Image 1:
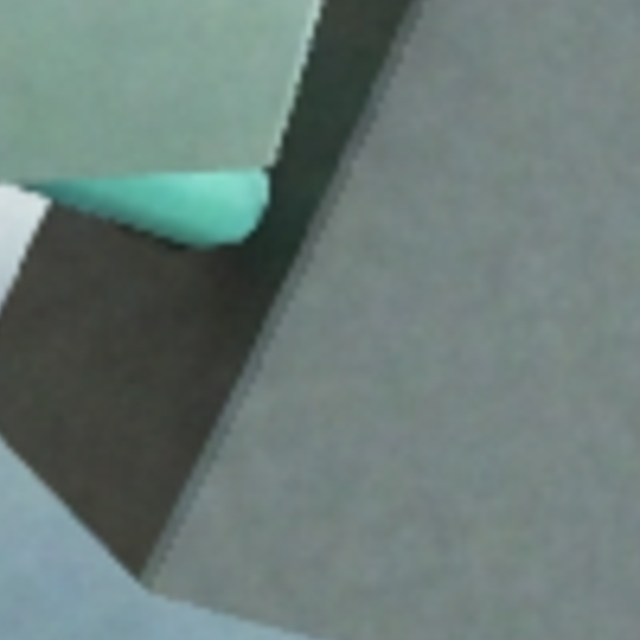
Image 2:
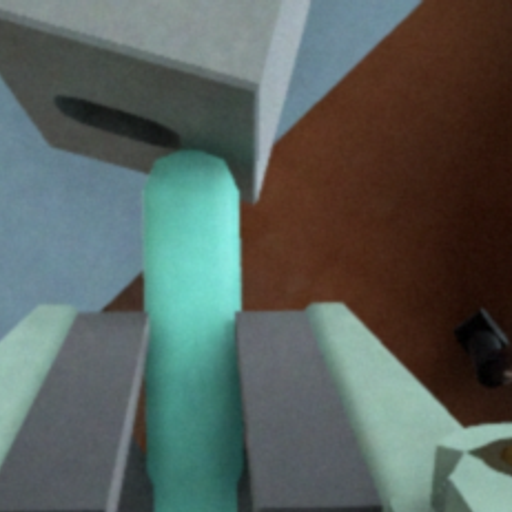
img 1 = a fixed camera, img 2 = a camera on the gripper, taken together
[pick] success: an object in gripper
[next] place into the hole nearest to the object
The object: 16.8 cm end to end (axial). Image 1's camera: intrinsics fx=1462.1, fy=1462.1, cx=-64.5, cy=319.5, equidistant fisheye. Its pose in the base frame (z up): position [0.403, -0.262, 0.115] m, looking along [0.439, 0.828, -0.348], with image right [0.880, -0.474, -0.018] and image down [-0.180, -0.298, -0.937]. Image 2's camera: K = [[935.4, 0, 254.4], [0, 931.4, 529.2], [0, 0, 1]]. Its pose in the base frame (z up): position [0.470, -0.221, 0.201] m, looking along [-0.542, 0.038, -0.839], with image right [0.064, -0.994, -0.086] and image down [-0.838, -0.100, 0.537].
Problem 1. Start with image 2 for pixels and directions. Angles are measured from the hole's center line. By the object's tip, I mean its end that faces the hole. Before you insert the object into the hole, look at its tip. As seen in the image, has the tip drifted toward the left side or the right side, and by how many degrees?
The left side, 16 degrees
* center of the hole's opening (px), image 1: (167, 162)
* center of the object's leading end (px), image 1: (223, 191)
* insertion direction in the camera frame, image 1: [0.86, 0.32, 0.40]
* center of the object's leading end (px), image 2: (190, 153)
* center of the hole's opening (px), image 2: (118, 123)
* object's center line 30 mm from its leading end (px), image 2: (194, 431)
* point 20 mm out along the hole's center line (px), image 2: (72, 305)
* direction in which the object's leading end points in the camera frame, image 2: [0.00, -0.99, -0.14]
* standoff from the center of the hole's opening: 0.9 mm
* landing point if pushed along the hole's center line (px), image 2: (192, 144)
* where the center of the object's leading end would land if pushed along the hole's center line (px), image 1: (237, 198)

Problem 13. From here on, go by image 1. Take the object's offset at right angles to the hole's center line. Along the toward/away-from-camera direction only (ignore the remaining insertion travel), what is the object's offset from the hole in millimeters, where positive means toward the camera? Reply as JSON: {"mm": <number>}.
{"mm": 8.2}

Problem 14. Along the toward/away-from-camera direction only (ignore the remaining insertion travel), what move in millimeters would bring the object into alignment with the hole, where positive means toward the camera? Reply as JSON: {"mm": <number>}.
{"mm": -8.2}
